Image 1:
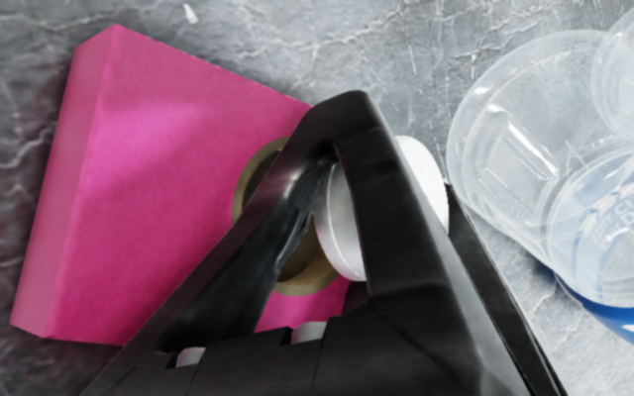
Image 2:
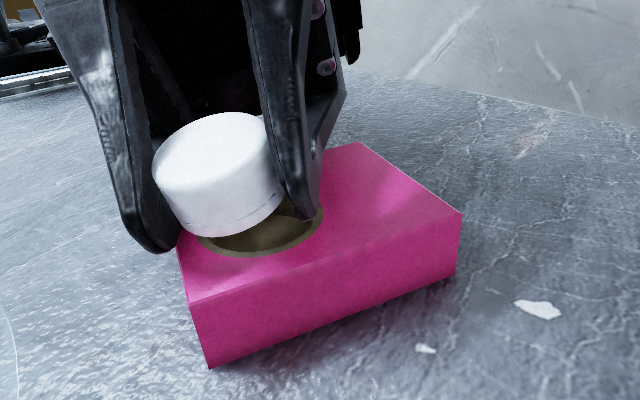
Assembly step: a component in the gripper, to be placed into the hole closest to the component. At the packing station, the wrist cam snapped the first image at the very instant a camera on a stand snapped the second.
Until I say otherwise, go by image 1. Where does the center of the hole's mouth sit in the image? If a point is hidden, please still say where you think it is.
(300, 215)
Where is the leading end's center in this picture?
(353, 213)
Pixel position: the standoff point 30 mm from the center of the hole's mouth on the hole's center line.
(396, 213)
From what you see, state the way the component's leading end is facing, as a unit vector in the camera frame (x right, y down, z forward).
[-0.79, 0.13, 0.59]
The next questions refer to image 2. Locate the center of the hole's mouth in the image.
(259, 216)
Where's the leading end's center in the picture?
(232, 194)
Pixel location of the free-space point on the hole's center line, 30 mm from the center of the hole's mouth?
(242, 115)
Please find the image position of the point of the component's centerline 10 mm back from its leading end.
(218, 165)
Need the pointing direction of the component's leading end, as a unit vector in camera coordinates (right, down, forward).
[0.20, 0.70, 0.68]
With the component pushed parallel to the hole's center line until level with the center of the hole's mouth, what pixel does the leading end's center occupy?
(239, 226)
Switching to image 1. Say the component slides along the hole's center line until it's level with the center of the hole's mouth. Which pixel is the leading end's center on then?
(323, 213)
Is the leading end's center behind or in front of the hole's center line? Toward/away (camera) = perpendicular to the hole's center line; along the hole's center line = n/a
Behind
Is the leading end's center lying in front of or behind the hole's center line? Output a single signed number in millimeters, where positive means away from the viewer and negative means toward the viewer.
+6.7
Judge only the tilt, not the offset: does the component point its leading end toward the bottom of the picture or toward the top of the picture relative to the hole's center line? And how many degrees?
5° down
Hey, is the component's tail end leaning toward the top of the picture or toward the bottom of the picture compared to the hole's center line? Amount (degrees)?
5° up
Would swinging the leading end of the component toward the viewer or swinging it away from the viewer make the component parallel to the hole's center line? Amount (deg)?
14° away
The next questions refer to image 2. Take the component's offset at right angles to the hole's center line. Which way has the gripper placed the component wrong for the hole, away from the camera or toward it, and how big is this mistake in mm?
Toward the camera, 2.9 mm.
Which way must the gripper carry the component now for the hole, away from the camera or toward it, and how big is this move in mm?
Away from the camera, 2.9 mm.
